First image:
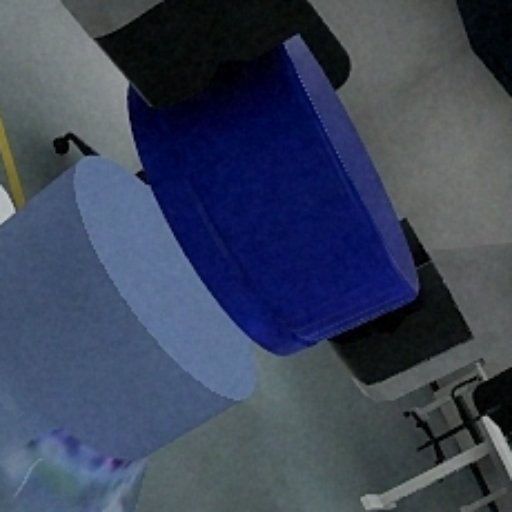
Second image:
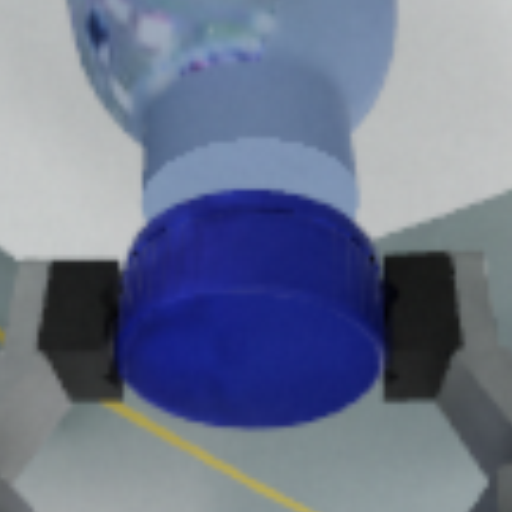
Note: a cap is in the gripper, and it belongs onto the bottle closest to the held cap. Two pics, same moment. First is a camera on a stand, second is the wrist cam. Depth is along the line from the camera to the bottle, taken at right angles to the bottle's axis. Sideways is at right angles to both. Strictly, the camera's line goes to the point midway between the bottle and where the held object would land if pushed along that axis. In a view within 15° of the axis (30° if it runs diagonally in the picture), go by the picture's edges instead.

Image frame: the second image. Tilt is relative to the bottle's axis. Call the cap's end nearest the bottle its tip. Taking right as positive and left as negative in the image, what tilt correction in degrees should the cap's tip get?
-3.7°
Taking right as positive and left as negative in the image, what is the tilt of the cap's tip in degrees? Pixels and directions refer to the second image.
3.7°
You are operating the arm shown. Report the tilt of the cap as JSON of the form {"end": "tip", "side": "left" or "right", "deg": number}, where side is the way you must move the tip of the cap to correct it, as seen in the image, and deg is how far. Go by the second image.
{"end": "tip", "side": "left", "deg": 3.7}
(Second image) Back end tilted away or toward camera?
toward
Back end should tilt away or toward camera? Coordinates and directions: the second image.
away
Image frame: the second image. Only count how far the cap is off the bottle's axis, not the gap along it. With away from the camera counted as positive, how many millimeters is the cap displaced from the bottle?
6.7 mm
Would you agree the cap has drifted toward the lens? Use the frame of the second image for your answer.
No
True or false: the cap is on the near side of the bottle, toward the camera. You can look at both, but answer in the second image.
False
